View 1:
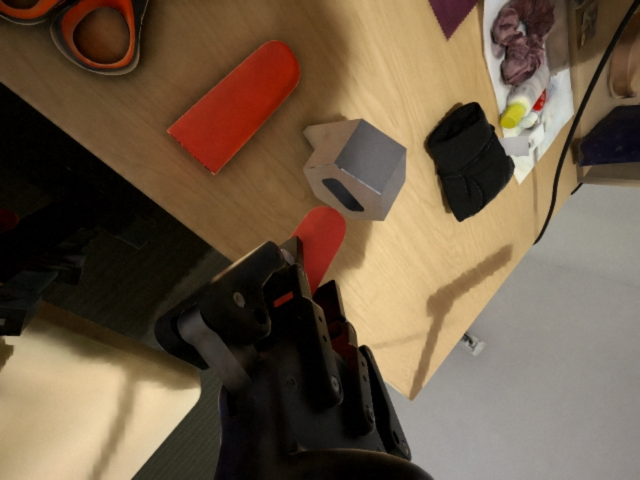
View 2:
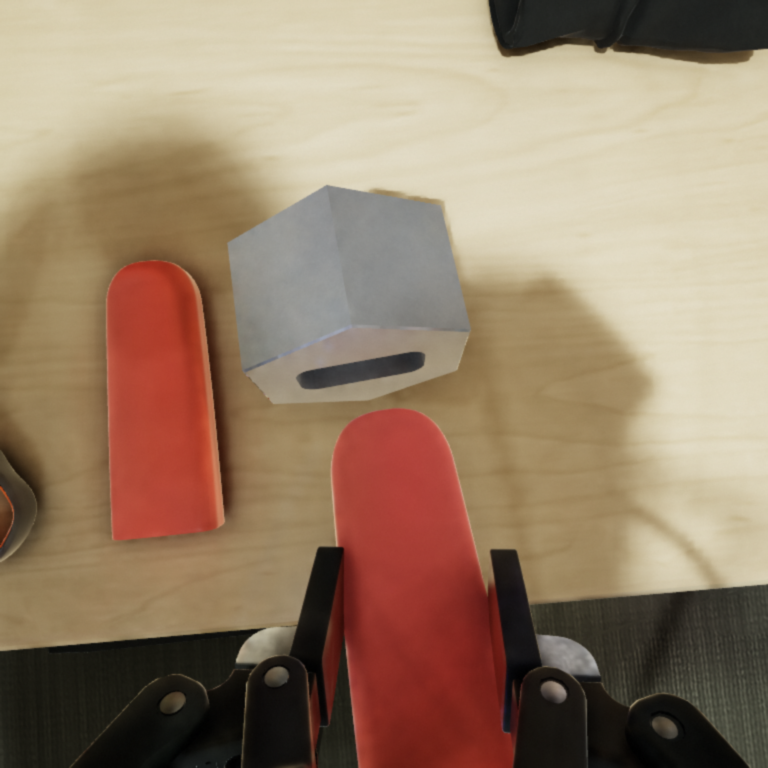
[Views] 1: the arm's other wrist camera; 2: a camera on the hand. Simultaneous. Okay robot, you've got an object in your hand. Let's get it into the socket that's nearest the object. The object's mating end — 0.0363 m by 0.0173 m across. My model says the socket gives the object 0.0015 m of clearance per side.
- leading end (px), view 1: (335, 212)
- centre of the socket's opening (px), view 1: (343, 195)
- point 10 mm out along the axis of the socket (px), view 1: (337, 206)
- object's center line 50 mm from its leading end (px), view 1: (300, 268)
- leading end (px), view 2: (382, 413)
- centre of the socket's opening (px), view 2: (361, 371)
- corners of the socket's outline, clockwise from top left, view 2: (292, 373), (426, 349), (423, 369), (304, 391)
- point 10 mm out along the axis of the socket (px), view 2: (367, 402)
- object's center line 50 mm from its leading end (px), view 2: (410, 584)
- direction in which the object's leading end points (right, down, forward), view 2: [-0.16, -0.95, 0.25]
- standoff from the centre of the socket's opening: 13 mm
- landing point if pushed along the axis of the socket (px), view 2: (374, 372)
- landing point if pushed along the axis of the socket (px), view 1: (343, 199)
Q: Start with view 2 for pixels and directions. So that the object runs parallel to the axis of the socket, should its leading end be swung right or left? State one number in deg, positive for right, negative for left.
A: -1
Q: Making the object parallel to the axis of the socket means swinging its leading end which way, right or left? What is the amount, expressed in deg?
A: left, 1°
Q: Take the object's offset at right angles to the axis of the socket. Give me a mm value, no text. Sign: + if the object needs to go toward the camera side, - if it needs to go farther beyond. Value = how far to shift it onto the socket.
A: 3
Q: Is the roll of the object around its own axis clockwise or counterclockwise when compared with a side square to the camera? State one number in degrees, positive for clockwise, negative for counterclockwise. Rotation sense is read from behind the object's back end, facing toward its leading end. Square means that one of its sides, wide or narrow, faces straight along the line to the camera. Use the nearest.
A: +9
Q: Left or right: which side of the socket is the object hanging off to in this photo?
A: right
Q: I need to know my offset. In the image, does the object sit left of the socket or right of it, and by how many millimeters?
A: Right of it, 4 mm
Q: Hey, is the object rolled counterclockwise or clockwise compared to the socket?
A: clockwise
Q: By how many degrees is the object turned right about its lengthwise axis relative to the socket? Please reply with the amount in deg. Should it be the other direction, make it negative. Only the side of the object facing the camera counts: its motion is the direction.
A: +8
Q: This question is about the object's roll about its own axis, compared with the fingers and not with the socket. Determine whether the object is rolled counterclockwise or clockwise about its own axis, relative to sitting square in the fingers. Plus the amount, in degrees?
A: clockwise, 11°
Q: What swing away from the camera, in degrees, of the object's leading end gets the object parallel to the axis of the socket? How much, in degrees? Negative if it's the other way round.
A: +1
